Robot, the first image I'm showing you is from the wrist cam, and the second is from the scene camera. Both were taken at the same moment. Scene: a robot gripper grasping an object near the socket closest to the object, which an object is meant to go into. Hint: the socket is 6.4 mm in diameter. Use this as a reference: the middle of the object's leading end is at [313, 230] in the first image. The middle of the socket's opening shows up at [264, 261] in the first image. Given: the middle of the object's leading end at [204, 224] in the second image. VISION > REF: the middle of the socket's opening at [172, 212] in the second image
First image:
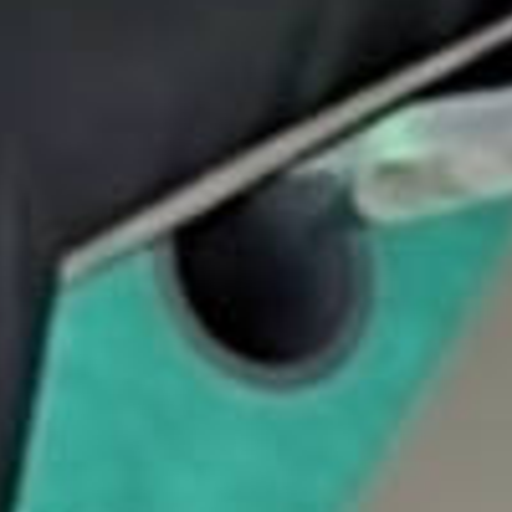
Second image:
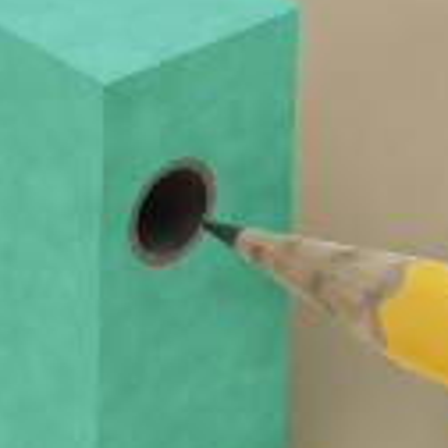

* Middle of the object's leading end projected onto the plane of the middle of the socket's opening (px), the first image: [255, 264]

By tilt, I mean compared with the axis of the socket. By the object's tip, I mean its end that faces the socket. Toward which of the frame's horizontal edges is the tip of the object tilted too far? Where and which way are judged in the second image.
Toward the bottom edge

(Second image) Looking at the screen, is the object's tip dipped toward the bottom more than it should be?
Yes

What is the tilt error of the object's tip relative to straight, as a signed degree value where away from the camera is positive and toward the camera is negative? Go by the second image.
+1.8°
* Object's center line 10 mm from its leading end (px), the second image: [310, 268]
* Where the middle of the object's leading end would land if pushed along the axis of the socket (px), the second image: [174, 208]
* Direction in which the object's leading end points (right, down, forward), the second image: [-0.72, -0.31, 0.62]
